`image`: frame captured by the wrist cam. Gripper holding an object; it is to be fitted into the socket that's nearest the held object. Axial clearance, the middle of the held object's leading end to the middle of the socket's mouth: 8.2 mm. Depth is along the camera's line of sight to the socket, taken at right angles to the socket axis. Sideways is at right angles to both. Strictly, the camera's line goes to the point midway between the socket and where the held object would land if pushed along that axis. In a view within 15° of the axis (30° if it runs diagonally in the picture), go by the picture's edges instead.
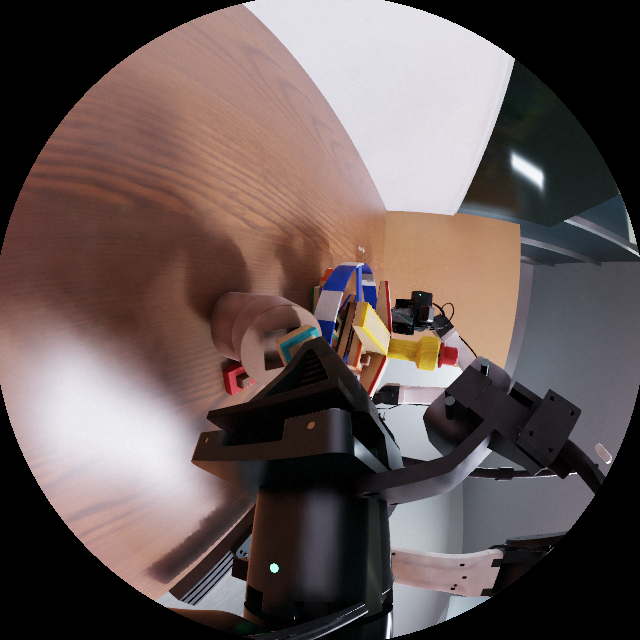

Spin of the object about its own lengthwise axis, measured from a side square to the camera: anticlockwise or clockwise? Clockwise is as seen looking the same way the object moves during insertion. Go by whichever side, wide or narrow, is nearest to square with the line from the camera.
Clockwise
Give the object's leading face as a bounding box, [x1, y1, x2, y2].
[273, 322, 317, 372]
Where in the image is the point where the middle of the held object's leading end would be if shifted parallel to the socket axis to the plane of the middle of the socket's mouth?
[292, 344]
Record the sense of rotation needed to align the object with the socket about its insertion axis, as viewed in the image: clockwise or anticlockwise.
clockwise
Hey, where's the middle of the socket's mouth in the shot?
[283, 348]
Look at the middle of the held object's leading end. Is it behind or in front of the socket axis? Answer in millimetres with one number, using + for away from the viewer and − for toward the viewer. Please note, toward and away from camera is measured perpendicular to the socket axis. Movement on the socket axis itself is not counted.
3
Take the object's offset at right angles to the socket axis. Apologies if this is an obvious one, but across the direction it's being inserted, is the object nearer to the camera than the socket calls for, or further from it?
further
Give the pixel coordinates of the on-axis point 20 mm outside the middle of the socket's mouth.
[293, 358]
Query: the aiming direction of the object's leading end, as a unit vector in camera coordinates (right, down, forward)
[-0.55, -0.20, 0.81]
